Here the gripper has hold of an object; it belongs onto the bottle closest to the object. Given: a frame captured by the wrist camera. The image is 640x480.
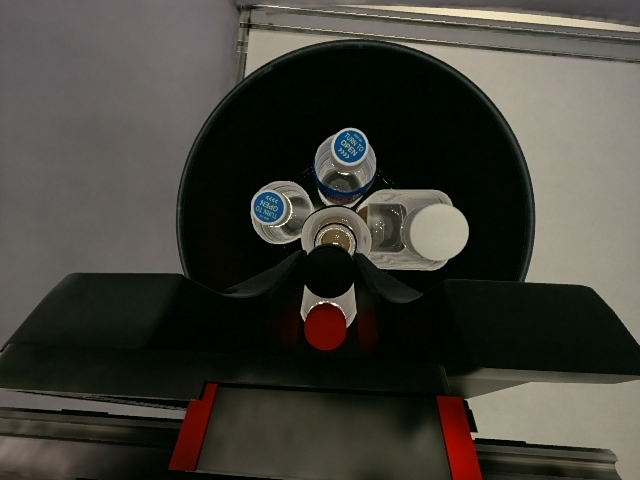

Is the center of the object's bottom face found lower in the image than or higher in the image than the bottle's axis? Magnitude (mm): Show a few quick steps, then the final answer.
Leading end at x=329, y=268, bottle at x=335, y=245
Gap along the axis ≈ 18.3 mm
Pushed straight on, it lands at x=330, y=263
Its miss has a component of 18.0 px toward the bottom of the picture
Scale that way ≈ 1.49 px/mm
Offset = 18.0 / 1.49 = 12.1 mm
Final answer: lower, 12.1 mm
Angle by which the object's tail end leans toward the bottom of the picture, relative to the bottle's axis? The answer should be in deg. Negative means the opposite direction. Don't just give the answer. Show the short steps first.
Leading end at x=329, y=268
10 mm back along its center line: x=328, y=272
If it were straight, that would be at x=328, y=271
The difference has a component of 0.5 px toward the bottom of the picture
At about 1.8 px/mm, that's 0.5 / 1.8 = 0.3 mm
Its tail end leans asin(0.3 / 10) = 2° that way, so its leading end points toward the top of the picture
Final answer: 2
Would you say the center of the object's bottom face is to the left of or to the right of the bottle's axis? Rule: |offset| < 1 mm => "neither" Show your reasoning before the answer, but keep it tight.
Leading end at x=329, y=268, bottle at x=335, y=245
Gap along the axis ≈ 18.3 mm
Pushed straight on, it lands at x=330, y=263
Its miss has a component of 5.0 px to the left
Scale that way ≈ 1.5 px/mm
Offset = 5.0 / 1.5 = 3.3 mm
Final answer: left
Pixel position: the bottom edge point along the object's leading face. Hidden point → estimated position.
x=328, y=293
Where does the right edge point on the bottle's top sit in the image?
x=354, y=245
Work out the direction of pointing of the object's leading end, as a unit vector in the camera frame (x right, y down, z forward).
[0.07, -0.09, 0.99]
